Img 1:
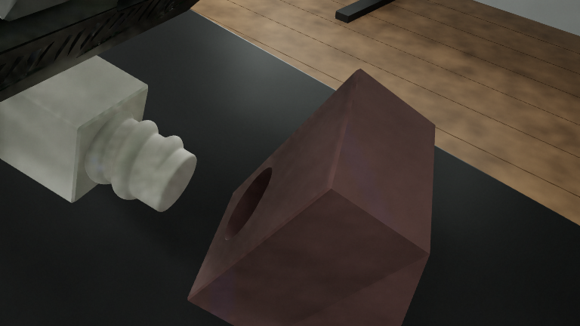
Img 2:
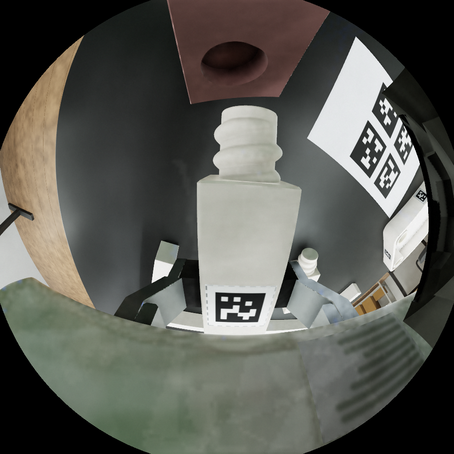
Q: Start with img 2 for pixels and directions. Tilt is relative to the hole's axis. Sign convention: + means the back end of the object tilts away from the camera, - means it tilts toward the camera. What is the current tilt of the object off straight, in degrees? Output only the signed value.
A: +12
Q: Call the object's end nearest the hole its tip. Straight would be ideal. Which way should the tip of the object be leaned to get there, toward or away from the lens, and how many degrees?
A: Away from the lens, 12°
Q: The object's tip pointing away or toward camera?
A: toward
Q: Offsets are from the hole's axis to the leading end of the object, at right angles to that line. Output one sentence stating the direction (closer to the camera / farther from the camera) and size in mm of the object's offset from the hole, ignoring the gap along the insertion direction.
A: The object is 8.2 mm farther from the camera.
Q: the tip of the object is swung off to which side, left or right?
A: right
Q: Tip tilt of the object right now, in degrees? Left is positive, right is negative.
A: -17°
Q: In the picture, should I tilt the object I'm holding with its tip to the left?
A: Yes
